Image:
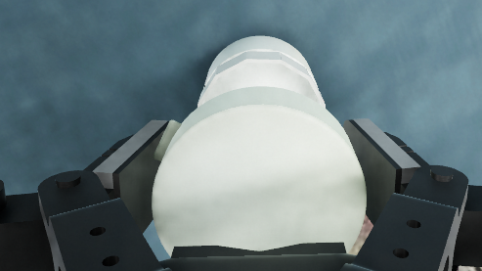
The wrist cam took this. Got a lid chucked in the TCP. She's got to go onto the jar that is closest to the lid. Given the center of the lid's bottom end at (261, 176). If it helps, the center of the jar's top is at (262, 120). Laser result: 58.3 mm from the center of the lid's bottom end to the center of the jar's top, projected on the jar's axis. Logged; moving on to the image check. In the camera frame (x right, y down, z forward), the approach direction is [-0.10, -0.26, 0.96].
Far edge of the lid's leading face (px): (265, 259)
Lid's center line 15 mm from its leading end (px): (260, 205)
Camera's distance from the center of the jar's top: 19.7 cm
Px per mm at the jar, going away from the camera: 2.3
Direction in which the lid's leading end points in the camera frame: [-0.07, -0.25, 0.96]
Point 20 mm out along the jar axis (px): (263, 141)
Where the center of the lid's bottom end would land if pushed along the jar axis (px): (258, 105)
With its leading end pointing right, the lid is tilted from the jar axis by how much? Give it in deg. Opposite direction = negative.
1
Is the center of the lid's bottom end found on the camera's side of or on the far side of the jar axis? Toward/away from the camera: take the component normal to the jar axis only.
Camera's side
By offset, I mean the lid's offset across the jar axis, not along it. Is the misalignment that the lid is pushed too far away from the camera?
No
